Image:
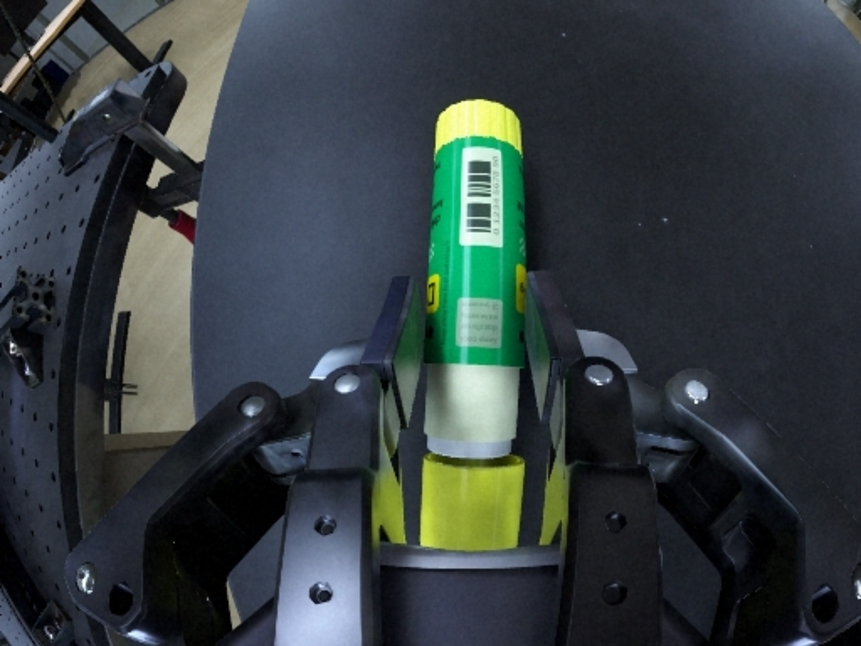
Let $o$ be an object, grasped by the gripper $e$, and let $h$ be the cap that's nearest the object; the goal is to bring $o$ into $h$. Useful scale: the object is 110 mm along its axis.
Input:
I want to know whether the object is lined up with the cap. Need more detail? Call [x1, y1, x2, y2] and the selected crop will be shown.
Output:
[230, 70, 670, 510]
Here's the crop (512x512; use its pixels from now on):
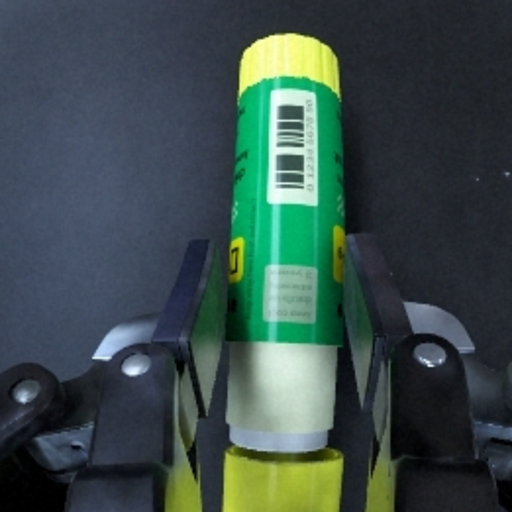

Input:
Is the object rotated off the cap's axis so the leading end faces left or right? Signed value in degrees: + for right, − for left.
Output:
-1

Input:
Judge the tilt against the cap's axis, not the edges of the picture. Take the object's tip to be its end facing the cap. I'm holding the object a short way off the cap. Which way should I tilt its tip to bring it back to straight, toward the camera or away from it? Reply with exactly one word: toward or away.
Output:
toward

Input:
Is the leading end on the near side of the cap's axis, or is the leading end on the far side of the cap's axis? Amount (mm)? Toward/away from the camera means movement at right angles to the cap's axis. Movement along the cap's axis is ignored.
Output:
Can't tell exactly from this view: somewhere between 5.0 mm to the near side and 8.0 mm to the far side. I'd look again from closer, or from another side.

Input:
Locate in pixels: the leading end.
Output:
(278, 442)

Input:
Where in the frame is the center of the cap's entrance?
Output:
(284, 452)

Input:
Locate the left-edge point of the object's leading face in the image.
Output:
(229, 439)

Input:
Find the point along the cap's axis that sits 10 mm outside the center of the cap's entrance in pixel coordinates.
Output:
(286, 414)

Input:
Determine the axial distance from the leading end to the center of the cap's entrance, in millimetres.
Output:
2.8 mm

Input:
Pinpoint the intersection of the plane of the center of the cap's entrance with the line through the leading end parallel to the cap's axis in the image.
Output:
(277, 453)
